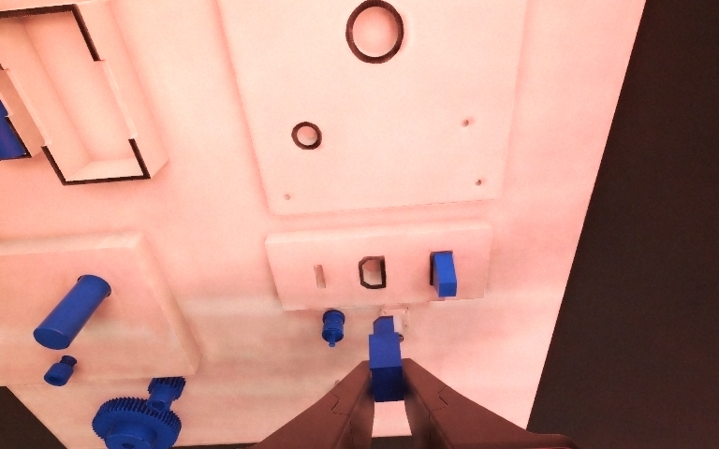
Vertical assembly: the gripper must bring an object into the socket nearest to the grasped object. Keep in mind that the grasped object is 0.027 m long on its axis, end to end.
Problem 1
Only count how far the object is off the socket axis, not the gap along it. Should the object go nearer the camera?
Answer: No
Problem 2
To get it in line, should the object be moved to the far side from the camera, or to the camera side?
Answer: To the far side from the camera, 6 mm.
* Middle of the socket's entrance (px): (372, 273)
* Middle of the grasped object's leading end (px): (384, 330)
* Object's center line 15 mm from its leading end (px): (386, 358)
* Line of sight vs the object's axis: 47.7 degrees
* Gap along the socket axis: 46 mm
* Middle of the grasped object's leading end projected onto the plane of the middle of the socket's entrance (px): (379, 263)
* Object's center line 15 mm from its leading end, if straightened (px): (386, 359)
